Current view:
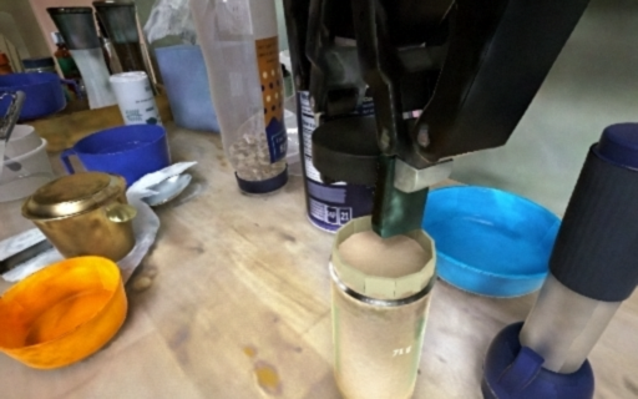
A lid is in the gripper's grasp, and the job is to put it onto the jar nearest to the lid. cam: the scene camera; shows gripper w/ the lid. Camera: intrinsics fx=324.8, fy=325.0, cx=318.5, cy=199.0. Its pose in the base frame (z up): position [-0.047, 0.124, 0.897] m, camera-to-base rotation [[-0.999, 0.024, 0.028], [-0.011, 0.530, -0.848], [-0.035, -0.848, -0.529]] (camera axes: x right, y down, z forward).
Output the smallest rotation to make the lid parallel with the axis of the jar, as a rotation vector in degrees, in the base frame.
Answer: [0, 0, 0]
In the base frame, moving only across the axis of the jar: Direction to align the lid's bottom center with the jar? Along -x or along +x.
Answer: -x
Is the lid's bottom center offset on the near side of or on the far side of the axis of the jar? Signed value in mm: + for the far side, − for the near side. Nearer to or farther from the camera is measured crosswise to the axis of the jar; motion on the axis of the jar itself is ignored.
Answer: +26.8
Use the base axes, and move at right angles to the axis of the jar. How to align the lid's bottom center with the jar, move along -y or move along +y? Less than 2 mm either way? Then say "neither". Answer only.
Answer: +y
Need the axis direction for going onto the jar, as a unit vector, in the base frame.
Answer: [0.00, 0.00, -1.00]
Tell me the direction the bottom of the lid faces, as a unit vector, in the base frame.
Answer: [0.01, 0.00, -1.00]
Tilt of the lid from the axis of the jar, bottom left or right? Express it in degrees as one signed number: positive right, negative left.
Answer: 0
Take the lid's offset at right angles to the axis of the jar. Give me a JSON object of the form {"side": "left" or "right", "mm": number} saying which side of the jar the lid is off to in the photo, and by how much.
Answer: {"side": "left", "mm": 10.0}
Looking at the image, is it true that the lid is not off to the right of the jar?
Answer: Yes
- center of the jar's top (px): (383, 243)
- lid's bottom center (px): (365, 160)
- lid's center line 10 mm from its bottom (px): (366, 139)
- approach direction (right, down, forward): [0.04, 0.85, 0.53]
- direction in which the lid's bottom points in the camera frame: [0.03, 0.85, 0.53]
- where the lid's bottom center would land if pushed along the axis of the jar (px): (363, 207)
